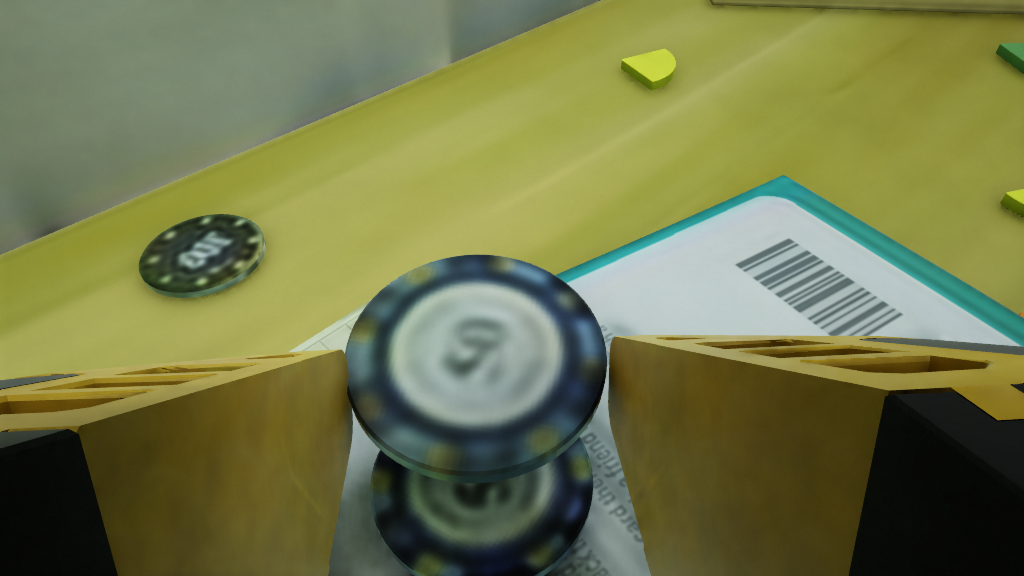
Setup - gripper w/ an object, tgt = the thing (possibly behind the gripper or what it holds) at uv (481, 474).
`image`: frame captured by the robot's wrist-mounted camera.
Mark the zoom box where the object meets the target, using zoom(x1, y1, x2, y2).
zoom(300, 156, 720, 576)
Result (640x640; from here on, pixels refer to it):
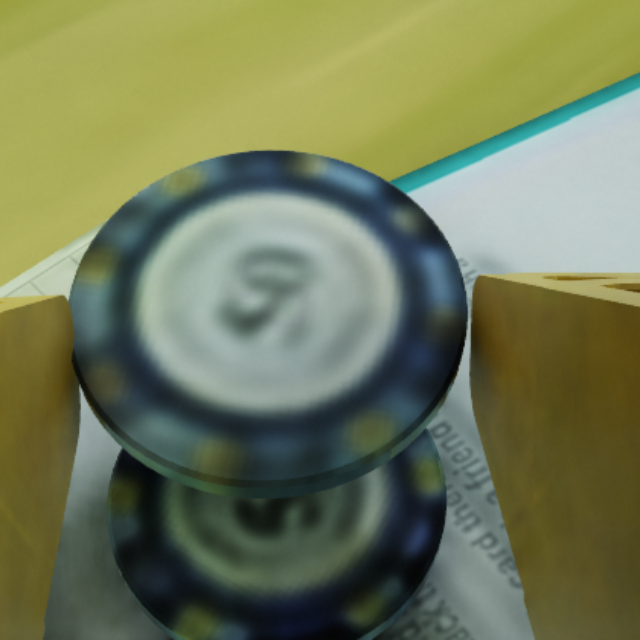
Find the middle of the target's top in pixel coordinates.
[277, 484]
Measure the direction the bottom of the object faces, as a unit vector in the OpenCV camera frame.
[-0.01, 0.63, 0.78]
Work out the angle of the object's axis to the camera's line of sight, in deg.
33°
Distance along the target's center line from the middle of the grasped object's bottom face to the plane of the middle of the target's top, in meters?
0.0265 m
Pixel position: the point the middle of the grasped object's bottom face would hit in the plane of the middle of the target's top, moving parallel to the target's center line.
[279, 453]
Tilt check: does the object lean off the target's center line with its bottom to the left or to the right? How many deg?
Left, 1°
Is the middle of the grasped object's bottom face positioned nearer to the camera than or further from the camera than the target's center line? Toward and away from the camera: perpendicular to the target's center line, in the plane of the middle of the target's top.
Further
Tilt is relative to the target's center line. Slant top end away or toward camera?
away
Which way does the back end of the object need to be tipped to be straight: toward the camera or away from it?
The back end needs to be tipped away from the camera.
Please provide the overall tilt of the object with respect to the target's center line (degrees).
7°
